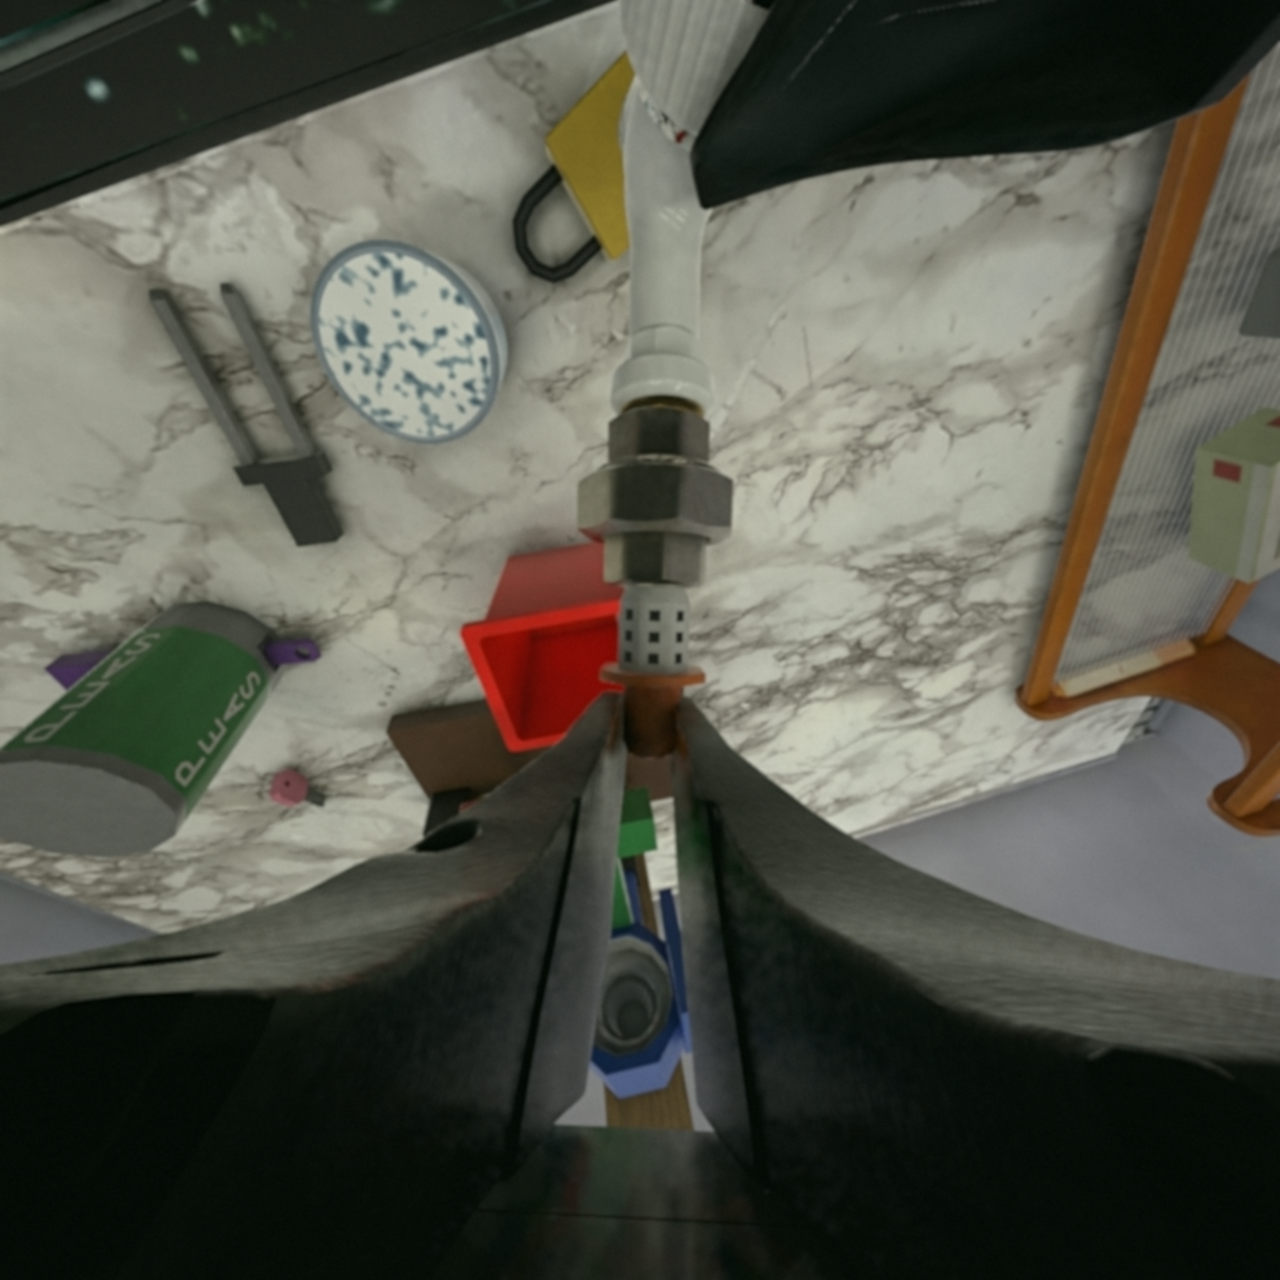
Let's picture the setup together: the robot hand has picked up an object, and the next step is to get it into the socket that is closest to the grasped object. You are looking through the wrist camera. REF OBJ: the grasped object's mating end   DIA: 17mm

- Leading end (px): (655, 586)
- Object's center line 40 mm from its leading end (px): (650, 744)
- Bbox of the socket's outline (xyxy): [620, 584, 690, 588]
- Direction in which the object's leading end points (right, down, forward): [0.03, -1.00, -0.09]
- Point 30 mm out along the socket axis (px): (652, 695)
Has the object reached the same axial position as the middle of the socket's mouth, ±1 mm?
Yes
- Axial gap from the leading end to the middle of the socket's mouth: 0.6 mm
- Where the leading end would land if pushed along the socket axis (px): (655, 583)
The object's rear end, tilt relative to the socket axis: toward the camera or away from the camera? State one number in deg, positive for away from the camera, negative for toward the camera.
+1
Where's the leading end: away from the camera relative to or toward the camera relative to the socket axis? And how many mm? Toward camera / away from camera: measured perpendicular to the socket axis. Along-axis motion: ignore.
Can't tell exactly from this view: probably between 20.0 mm toward and 3.0 mm away. A closer look or another angle would help.
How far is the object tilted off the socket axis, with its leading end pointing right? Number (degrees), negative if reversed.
+1
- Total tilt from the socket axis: 1 deg
